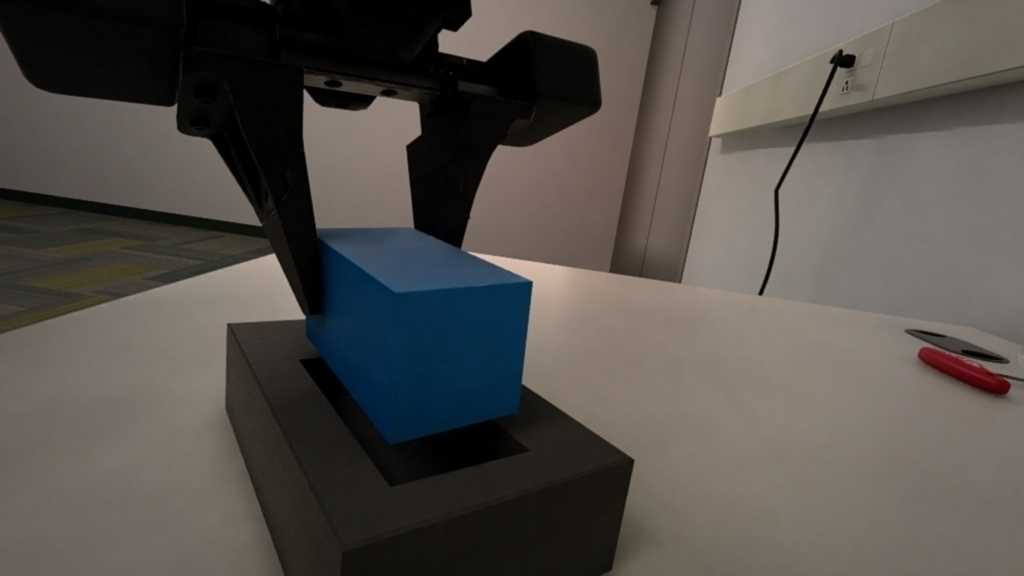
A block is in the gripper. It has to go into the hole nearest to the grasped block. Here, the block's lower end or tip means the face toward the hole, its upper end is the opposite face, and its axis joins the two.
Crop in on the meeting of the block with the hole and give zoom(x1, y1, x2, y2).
zoom(250, 120, 690, 560)
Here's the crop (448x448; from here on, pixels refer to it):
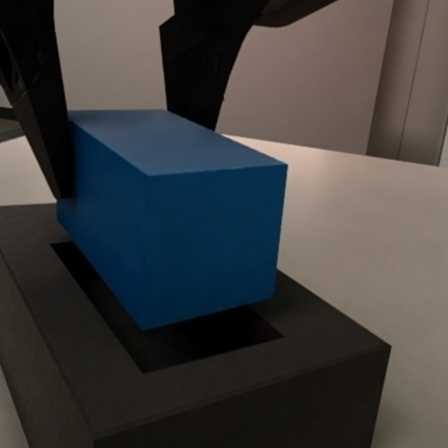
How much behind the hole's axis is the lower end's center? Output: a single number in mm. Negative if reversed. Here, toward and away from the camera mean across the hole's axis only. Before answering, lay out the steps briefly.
Lower end at (152, 254), hole at (153, 285)
Gap along the axis ≈ 6.0 mm
Pushed straight in, it lands at (151, 271)
Its miss has a component of 13.3 px away from the viewer
Scale that way ≈ 1.36 px/mm
Offset = 13.3 / 1.36 = 9.8 mm
Final answer: 9.8
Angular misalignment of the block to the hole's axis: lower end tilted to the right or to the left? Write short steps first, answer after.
Lower end at (152, 254)
30 mm back along its center line: (156, 165)
If it were straight, that would be at (161, 164)
The difference has a component of 4.6 px to the left
At about 3.28 px/mm, that's 4.6 / 3.28 = 1.4 mm
Its upper end leans asin(1.4 / 30) = 3° that way, so its lower end points to the right
Final answer: Right
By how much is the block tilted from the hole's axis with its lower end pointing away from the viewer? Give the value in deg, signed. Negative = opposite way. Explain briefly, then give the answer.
If it were straight, the block would be seen about 67° from end-on
It's seen about 65° from end-on
Its upper end leans 67 - 65 = 2° toward the viewer, so its lower end points away from the viewer
Final answer: 2
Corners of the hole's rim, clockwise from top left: (49, 243), (159, 233), (285, 337), (142, 373)
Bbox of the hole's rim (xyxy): [49, 233, 285, 373]
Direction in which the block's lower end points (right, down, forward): [-0.10, 0.96, 0.27]
